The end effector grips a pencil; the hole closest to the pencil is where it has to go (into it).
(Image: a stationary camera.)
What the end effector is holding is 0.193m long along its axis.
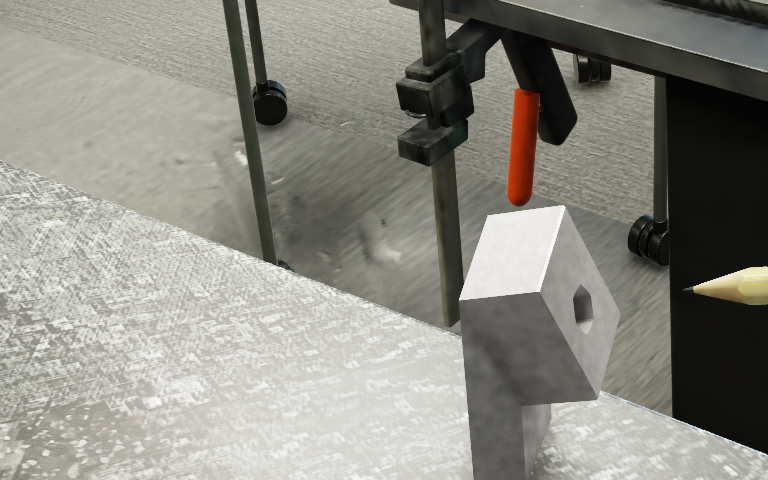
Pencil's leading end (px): (682, 290)
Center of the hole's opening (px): (583, 309)
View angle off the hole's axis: 66°
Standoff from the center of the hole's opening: 24.4 mm
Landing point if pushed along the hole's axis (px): (584, 300)
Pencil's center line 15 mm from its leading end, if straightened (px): (746, 283)
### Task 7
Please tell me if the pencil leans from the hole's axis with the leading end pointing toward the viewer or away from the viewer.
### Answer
Away
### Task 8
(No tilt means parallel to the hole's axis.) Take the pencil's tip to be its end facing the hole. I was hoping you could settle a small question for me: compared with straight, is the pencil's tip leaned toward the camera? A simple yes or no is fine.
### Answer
No
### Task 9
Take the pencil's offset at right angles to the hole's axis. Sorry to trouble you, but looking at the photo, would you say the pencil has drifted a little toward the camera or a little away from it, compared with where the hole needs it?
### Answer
away
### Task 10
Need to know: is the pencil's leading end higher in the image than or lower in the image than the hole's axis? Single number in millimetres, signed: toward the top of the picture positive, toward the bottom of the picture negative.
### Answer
1.9
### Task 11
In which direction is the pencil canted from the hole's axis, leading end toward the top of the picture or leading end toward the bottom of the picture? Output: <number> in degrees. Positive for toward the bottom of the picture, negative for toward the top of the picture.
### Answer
-3
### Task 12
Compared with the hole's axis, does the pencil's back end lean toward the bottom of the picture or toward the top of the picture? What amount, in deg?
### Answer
Down, 3°
